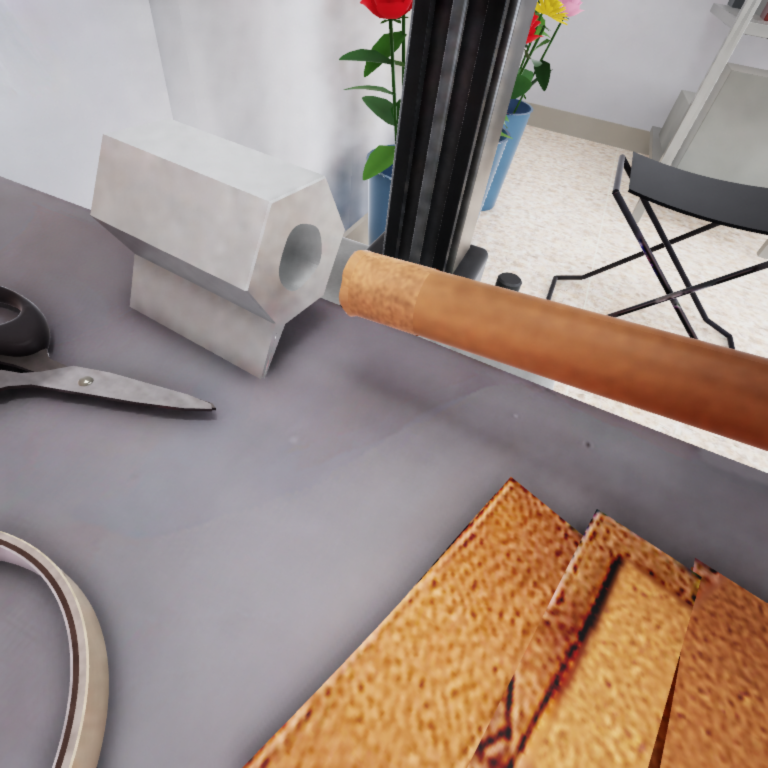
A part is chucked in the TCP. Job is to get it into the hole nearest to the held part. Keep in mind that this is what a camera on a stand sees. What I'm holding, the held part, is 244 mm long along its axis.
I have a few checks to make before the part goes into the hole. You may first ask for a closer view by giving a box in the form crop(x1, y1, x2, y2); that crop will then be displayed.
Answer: crop(250, 120, 600, 470)
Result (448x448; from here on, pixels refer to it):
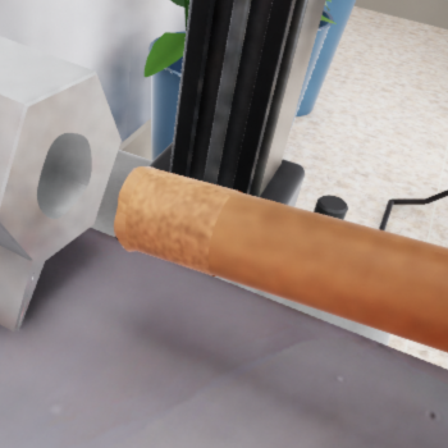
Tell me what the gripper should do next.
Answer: Tilt the part's rear end 6° down in the image and 4° away from the camera, pivoting on its leading end. Then guide it straight in.
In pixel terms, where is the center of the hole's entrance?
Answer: [66, 175]
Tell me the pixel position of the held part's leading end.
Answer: [134, 206]
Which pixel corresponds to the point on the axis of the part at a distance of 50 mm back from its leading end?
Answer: [358, 273]
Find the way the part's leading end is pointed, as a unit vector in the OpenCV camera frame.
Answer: [-0.87, -0.34, 0.37]
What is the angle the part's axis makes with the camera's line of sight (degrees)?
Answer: 61°
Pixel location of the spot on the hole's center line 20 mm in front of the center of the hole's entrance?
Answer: [138, 207]
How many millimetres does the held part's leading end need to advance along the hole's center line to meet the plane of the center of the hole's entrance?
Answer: 19.1 mm
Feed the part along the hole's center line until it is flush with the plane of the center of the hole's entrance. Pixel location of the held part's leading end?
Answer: [65, 176]
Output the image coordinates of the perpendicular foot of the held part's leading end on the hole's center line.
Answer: [135, 205]
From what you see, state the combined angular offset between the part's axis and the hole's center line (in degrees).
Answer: 7°
